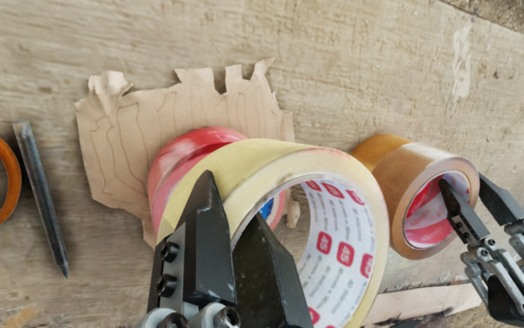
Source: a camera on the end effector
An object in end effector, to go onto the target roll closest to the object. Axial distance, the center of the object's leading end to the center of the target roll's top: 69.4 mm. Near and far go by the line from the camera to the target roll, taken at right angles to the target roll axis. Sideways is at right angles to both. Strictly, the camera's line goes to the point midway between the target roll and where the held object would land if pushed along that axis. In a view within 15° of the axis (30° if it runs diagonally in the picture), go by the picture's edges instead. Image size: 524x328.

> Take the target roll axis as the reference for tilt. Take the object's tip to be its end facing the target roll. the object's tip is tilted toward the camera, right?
no

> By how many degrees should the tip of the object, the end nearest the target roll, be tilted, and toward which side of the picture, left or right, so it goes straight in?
13° to the right

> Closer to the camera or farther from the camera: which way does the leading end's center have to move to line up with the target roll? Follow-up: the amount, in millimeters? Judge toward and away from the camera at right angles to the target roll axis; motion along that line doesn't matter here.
farther, 20.3 mm

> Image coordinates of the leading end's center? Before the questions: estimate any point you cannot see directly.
(254, 233)

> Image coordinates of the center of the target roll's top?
(224, 207)

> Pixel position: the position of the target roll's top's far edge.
(252, 252)

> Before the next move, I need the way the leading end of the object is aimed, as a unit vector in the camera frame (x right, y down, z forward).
[-0.51, -0.14, 0.85]

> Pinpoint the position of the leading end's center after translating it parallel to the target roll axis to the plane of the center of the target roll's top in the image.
(220, 182)

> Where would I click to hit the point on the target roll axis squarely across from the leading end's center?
(257, 266)
